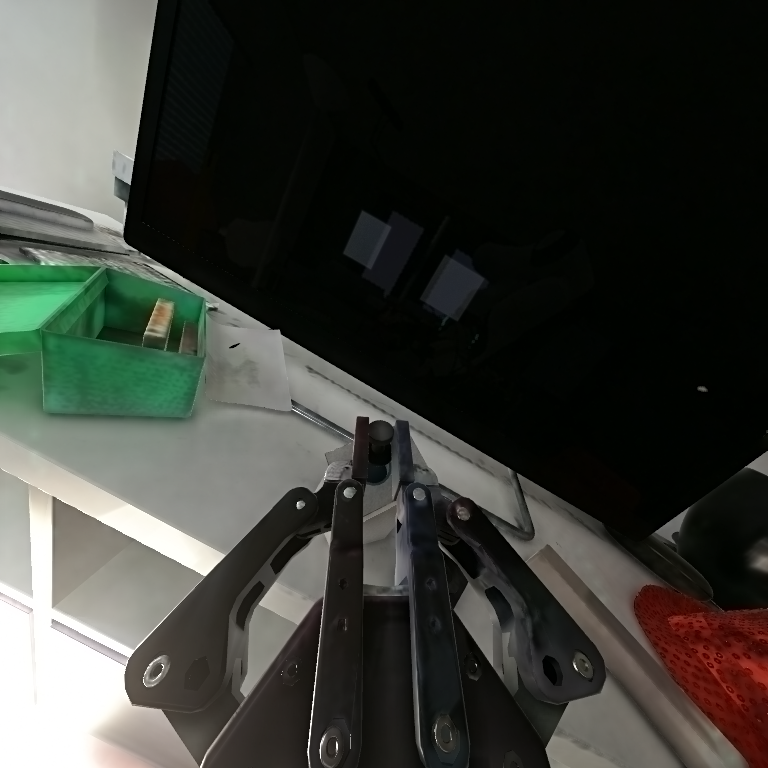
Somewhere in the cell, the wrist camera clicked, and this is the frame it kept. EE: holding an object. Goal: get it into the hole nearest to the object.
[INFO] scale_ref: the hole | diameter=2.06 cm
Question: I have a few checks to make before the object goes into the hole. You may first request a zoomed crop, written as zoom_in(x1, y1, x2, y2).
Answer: zoom_in(330, 420, 430, 520)
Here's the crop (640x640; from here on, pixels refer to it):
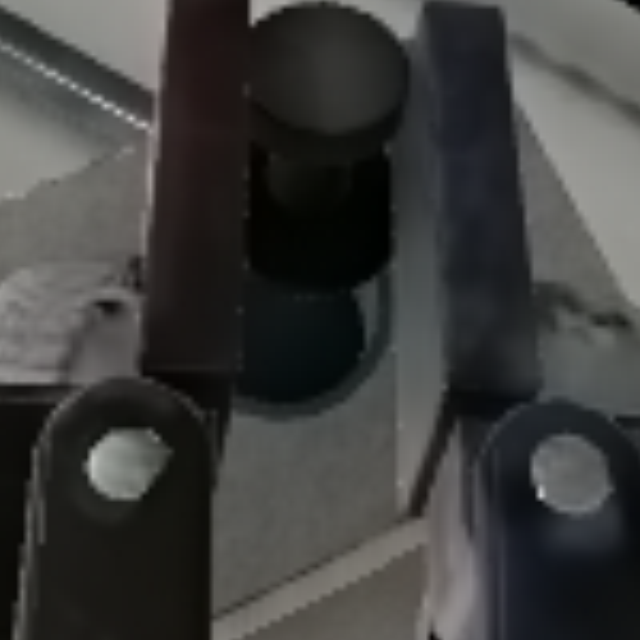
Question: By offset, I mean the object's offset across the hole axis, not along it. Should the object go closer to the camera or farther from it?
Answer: Closer
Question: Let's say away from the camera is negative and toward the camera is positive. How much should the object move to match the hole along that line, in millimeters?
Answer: +3.3 mm
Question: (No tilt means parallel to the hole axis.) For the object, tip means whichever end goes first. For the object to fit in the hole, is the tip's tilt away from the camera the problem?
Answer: No
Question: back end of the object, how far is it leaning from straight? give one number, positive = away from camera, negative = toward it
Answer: +17°
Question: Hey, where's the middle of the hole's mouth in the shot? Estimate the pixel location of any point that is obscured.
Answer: (281, 301)
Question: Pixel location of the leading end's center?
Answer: (303, 213)
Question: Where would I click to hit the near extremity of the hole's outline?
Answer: (261, 402)
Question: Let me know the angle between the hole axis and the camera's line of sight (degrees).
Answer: 16°
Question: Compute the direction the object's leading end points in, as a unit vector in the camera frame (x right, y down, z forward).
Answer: [-0.10, 0.79, 0.60]
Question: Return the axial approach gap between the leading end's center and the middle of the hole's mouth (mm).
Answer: 18.8 mm
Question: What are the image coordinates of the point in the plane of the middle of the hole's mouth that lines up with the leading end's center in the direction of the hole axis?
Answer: (292, 272)
